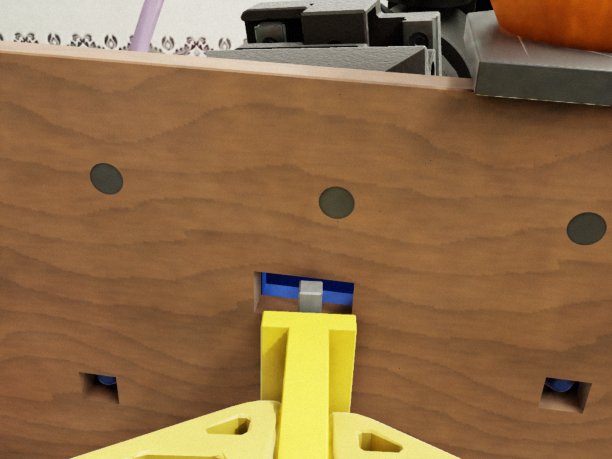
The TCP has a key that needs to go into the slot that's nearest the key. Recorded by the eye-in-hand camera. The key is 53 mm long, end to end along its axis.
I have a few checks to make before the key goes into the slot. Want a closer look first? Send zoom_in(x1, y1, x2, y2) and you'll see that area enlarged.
zoom_in(140, 169, 430, 459)
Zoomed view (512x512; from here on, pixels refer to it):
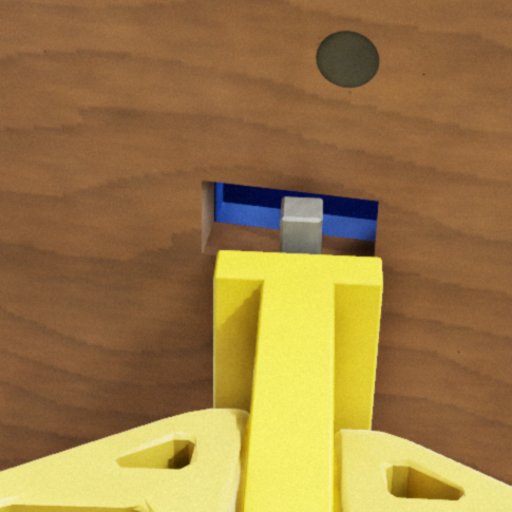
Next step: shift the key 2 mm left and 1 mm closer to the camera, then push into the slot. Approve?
Not yet. Swing the key's rear end 7° left, pivoting on its leading end. Then make that move, and push it straight in.
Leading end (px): x=299, y=262
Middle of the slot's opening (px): x=288, y=227
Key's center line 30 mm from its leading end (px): x=288, y=488
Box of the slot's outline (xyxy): [202, 181, 377, 273]
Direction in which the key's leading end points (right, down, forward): [0.03, -0.49, 0.87]
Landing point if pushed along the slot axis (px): x=304, y=242
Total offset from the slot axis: 2 mm
